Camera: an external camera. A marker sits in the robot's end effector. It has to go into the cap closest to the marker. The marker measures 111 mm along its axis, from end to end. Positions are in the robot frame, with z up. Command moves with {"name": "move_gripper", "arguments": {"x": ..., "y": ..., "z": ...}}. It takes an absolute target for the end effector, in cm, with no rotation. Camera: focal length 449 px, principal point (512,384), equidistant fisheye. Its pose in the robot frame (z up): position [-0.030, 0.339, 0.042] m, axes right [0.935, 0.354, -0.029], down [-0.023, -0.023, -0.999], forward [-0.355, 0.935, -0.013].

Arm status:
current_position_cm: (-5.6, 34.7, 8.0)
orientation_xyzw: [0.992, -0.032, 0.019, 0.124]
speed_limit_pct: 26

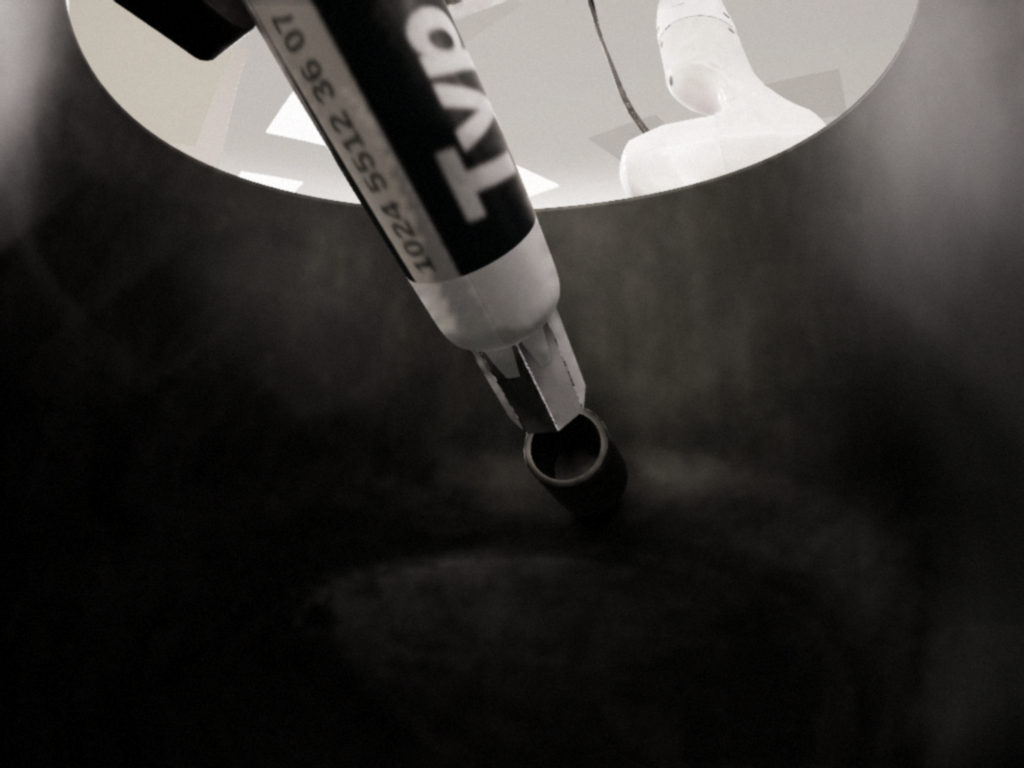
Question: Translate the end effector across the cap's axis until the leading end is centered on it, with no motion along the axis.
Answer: {"name": "move_gripper", "arguments": {"x": -5.6, "y": 34.6, "z": 7.7}}

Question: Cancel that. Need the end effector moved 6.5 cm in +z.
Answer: {"name": "move_gripper", "arguments": {"x": -5.6, "y": 34.7, "z": 14.5}}
